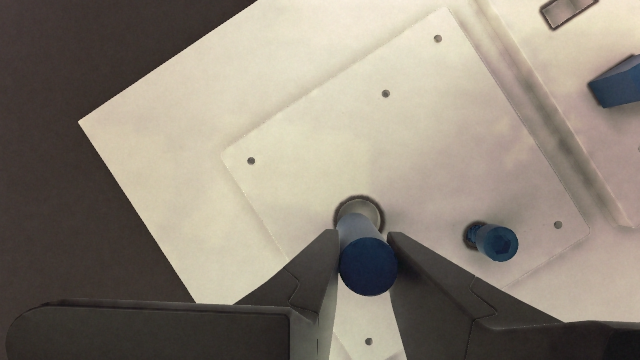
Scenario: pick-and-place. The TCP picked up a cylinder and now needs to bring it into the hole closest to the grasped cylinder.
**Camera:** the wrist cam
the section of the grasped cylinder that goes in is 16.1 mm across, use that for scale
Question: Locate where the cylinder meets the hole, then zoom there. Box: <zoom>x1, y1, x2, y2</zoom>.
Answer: <zoom>290, 160, 410, 280</zoom>
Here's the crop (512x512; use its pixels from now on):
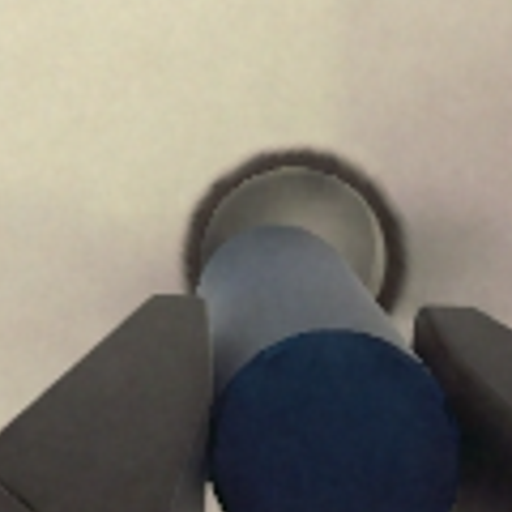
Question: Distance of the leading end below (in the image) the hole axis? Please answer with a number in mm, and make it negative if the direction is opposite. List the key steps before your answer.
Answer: Leading end at (277, 306), hole at (294, 260)
Gap along the axis ≈ 3.3 mm
Pushed straight in, it lands at (275, 300)
Its miss has a component of 40.3 px toward the bottom of the picture
Scale that way ≈ 10.26 px/mm
Offset = 40.3 / 10.26 = 3.9 mm
Answer: 3.9
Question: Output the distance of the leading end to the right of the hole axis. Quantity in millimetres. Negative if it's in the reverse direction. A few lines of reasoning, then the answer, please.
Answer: Leading end at (277, 306), hole at (294, 260)
Gap along the axis ≈ 3.3 mm
Pushed straight in, it lands at (275, 300)
Its miss has a component of 18.8 px to the left
Scale that way ≈ 10.33 px/mm
Offset = 18.8 / 10.33 = 1.8 mm
Answer: -1.8
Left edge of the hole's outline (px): (200, 260)
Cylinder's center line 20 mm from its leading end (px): (296, 353)
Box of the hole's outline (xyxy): [202, 167, 386, 352]
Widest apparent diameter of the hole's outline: 187 px
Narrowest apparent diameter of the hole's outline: 184 px
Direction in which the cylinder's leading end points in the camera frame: [0.03, -0.04, 1.00]
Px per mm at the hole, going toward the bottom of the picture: 10.3
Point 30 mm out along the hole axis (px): (329, 319)
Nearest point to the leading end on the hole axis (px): (297, 265)
